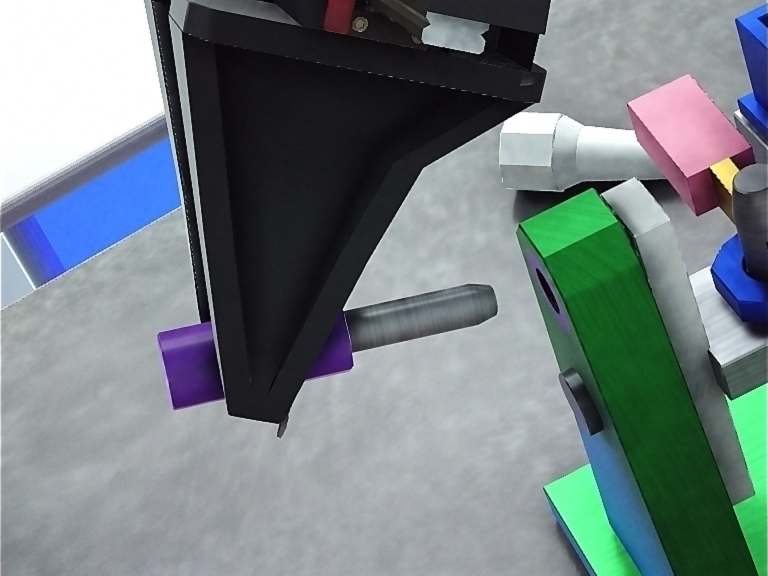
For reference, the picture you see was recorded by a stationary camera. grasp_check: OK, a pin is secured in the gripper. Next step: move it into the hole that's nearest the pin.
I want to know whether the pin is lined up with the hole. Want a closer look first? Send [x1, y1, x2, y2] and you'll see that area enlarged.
[340, 160, 630, 450]
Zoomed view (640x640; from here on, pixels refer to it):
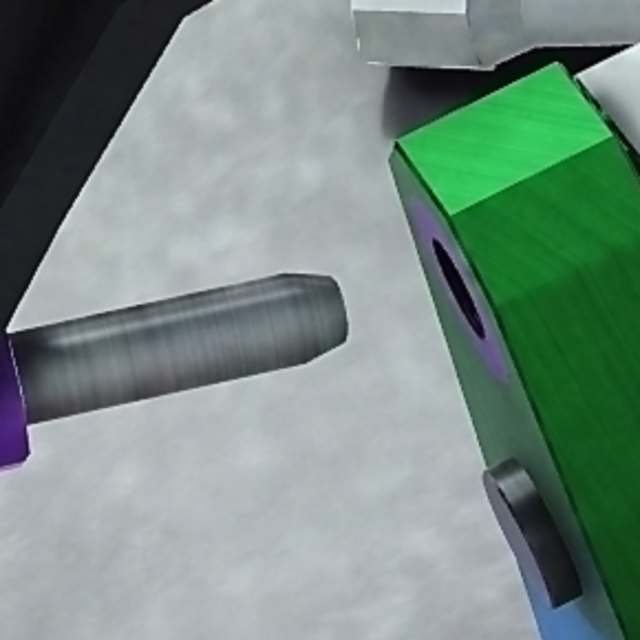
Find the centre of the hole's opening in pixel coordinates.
[460, 288]
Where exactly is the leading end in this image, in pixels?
[339, 308]
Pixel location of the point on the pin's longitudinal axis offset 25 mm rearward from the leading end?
[55, 371]
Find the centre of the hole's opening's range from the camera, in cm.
37.2 cm
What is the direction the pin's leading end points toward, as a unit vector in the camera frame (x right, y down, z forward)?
[0.97, -0.21, 0.14]
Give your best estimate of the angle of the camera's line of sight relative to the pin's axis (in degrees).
79°
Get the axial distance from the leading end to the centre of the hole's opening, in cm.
1.02 cm
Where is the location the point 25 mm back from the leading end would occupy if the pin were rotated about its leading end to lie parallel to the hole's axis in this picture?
[79, 443]
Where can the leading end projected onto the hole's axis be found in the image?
[355, 343]
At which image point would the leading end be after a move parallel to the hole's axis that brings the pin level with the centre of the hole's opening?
[444, 254]
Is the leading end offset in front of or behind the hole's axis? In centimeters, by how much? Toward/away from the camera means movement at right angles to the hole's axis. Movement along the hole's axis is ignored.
in front, 0.15 cm
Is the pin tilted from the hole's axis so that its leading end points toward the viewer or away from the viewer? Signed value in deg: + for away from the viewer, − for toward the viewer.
+6
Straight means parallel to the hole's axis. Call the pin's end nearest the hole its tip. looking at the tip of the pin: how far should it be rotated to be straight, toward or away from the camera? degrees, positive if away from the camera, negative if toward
-6°
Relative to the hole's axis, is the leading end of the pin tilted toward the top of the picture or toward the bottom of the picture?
down
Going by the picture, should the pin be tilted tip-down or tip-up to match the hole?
tip-up
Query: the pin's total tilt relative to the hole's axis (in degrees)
16°
